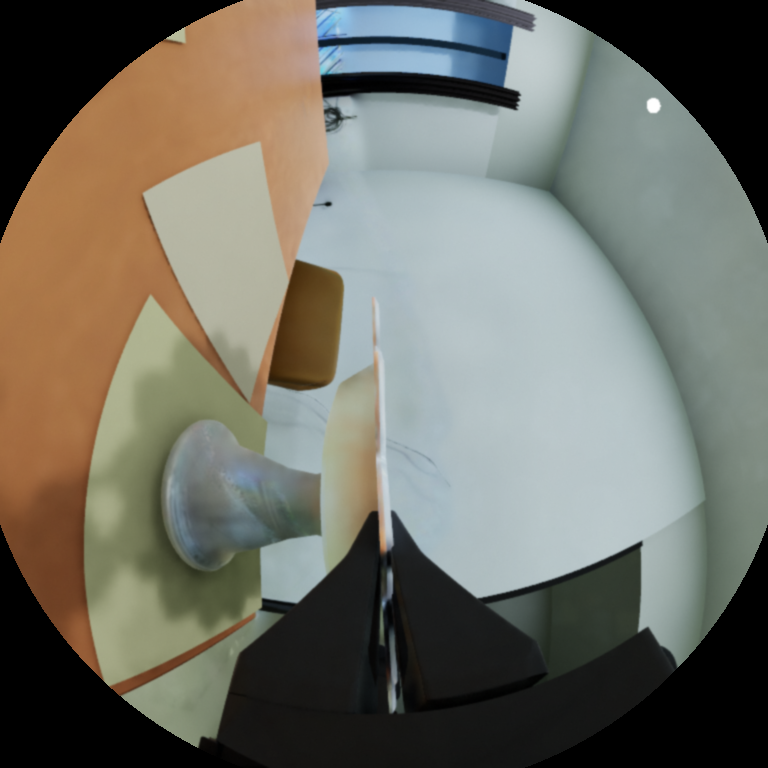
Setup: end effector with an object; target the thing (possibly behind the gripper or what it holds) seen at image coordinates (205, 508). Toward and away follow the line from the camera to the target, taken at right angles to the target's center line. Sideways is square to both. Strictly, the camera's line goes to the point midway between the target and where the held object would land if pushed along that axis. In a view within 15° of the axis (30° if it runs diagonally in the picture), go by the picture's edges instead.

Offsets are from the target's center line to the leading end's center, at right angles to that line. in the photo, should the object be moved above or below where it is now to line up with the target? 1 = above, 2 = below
2
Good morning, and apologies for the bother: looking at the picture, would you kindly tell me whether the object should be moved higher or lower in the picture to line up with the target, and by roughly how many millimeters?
Lower, by 13.1 mm
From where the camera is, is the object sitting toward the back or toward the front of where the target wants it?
front
